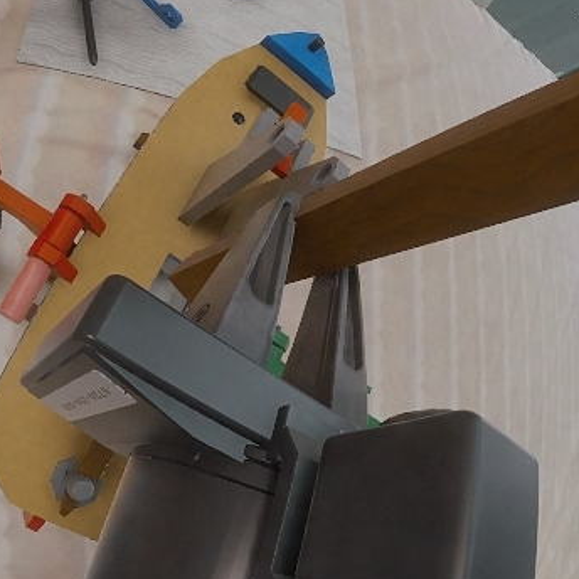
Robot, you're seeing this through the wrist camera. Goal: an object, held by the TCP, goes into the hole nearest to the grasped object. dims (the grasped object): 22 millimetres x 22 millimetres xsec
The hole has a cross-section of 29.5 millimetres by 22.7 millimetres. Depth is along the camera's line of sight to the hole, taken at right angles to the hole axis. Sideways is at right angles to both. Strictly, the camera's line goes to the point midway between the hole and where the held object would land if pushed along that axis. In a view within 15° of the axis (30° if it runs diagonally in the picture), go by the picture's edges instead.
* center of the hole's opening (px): (174, 287)
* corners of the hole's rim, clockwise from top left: (169, 252), (203, 275), (179, 322), (143, 299)
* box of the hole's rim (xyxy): [143, 252, 203, 322]

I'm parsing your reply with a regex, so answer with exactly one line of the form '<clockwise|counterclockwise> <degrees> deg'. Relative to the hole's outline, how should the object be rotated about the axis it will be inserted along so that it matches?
counterclockwise 16 deg

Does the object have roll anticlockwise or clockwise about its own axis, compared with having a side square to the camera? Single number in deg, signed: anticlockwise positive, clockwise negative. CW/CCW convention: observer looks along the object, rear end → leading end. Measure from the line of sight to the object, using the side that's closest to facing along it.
22
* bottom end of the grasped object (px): (193, 280)
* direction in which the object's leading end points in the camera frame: [-0.50, 0.16, 0.85]
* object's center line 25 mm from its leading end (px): (217, 270)

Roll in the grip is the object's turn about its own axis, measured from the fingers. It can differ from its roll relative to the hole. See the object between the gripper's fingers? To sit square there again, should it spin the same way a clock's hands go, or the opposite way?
It should spin the opposite way to a clock's hands, by 15°.
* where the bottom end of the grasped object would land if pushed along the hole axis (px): (173, 288)
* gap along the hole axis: 27 mm

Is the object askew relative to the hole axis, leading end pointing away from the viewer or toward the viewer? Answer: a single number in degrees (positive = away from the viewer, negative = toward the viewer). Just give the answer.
-1
